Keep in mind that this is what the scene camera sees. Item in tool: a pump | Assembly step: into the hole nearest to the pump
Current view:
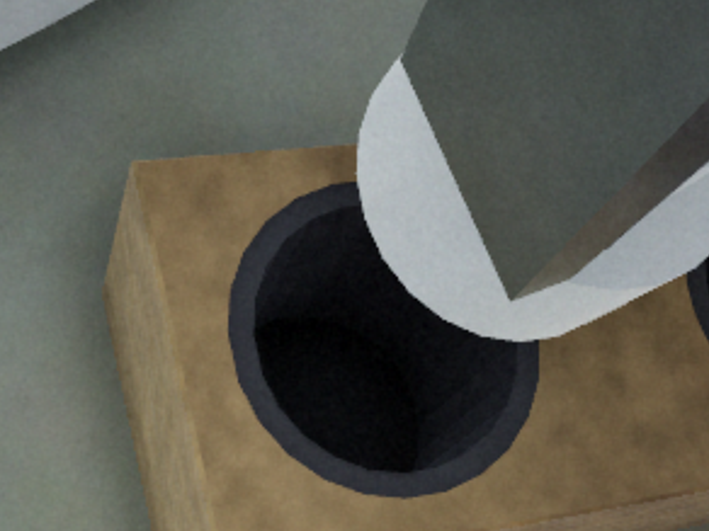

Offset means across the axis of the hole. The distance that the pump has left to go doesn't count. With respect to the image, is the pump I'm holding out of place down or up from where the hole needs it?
up
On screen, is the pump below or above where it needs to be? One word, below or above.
above
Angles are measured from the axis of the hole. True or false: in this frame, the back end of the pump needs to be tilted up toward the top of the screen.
True
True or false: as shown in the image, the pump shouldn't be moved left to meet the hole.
False
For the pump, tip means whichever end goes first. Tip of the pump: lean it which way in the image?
Right
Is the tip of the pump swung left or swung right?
It's swung left.
